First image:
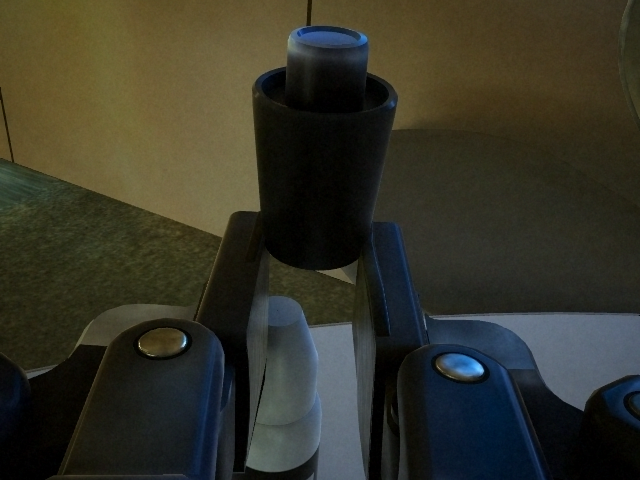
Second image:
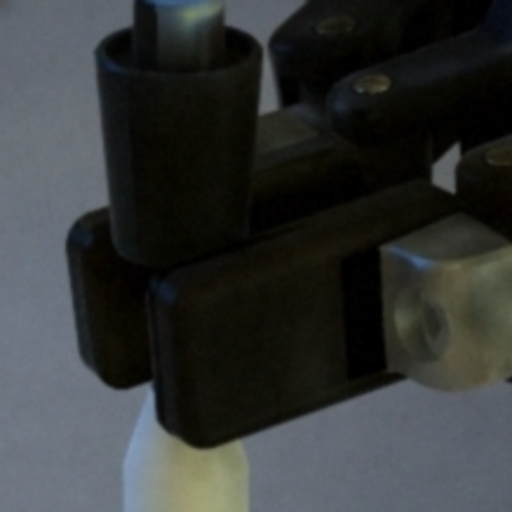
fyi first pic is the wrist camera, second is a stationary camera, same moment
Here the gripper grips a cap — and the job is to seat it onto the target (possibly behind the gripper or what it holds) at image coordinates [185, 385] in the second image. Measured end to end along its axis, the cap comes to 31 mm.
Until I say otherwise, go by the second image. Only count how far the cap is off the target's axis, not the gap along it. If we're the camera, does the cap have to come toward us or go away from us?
toward us
